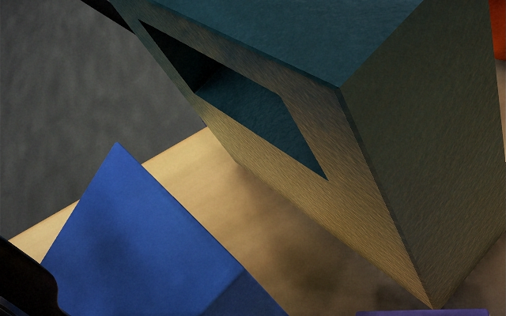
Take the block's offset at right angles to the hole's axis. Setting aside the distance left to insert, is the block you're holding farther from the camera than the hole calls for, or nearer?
Farther

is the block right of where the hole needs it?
yes

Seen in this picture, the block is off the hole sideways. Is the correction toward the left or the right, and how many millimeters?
Toward the left, 23 mm

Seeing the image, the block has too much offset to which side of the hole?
The right

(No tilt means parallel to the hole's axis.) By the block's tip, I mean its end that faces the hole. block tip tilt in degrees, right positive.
2
